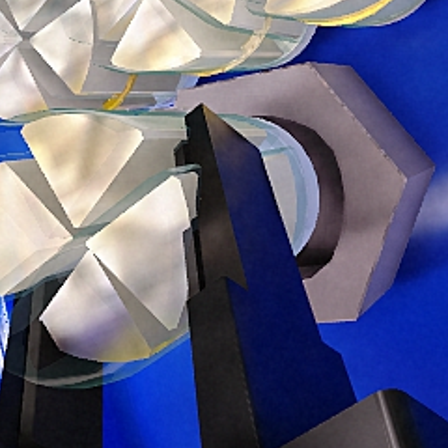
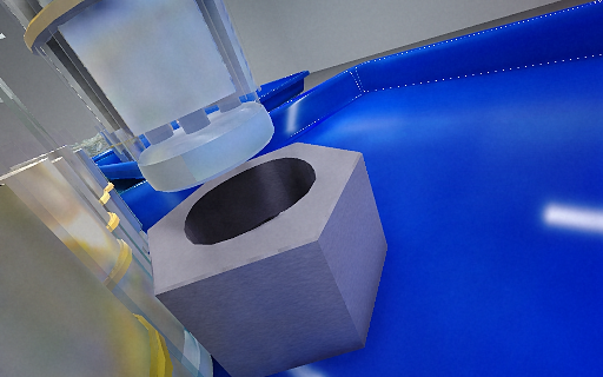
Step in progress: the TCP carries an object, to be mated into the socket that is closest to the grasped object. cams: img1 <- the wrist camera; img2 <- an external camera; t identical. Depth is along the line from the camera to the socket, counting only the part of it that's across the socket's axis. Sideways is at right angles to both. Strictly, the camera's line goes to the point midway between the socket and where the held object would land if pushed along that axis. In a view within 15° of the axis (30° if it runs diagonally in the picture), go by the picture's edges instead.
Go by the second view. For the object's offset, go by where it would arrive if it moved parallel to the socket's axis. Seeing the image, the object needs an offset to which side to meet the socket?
The right
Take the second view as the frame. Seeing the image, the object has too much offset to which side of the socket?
The left
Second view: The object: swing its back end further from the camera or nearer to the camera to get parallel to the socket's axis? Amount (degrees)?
0°
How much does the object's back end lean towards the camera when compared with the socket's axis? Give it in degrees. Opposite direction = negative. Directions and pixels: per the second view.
0
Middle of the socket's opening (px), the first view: [262, 199]
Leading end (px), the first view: [245, 194]
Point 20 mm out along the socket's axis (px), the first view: [230, 210]
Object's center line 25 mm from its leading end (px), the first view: [199, 207]
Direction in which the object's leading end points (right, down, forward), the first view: [0.44, 0.00, 0.90]
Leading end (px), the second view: [217, 157]
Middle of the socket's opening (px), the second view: [248, 192]
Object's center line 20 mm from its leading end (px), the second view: [177, 87]
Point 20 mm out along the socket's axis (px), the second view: [216, 133]
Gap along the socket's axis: 13.7 mm
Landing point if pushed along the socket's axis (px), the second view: [239, 196]
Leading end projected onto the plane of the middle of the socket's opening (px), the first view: [266, 187]
